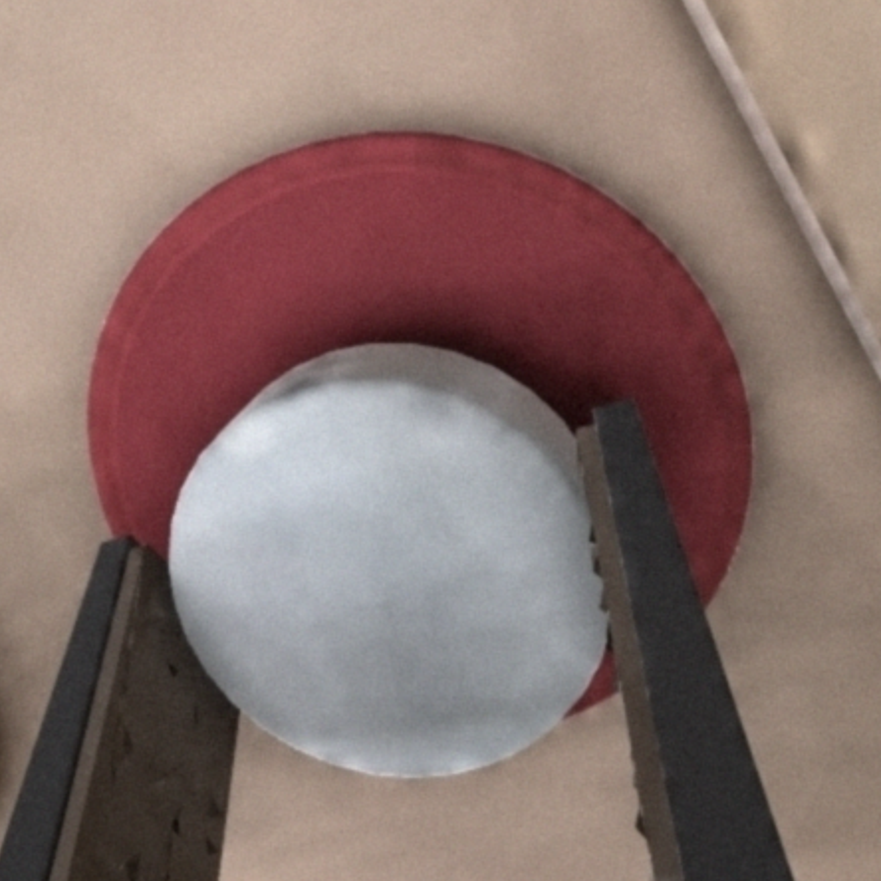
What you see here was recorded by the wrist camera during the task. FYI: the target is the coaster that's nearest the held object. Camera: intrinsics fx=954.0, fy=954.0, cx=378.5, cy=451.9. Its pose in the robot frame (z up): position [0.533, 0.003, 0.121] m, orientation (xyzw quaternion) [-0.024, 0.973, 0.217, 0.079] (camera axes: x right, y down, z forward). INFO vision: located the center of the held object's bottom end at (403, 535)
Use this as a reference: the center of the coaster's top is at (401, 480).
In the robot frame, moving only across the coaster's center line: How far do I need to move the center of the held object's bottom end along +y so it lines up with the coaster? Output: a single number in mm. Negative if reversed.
-1.8
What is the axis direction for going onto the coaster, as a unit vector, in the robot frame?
[0.00, 0.00, -1.00]
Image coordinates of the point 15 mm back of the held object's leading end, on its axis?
(380, 595)
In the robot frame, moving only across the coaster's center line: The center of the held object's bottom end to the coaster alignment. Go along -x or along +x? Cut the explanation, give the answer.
+x
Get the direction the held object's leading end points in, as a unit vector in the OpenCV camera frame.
[0.19, -0.36, 0.91]
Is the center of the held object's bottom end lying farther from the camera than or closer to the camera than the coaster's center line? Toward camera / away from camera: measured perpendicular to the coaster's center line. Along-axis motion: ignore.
Farther
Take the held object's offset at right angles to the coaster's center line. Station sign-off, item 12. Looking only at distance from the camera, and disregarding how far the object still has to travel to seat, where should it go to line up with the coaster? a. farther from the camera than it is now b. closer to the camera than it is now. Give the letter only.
b
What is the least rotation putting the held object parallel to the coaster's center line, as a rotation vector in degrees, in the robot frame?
[-3, -2, 0]
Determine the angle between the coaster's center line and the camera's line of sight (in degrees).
28°
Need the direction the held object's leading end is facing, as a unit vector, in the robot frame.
[-0.03, 0.06, -1.00]
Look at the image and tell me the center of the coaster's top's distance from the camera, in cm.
12.8 cm
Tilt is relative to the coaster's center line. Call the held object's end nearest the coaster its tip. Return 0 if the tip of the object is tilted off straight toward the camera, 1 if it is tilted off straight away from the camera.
1
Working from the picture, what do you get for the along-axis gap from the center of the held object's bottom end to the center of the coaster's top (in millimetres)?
11.3 mm
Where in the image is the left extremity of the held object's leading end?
(215, 473)
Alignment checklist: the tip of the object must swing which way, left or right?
left
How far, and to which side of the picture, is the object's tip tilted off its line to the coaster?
2° to the right
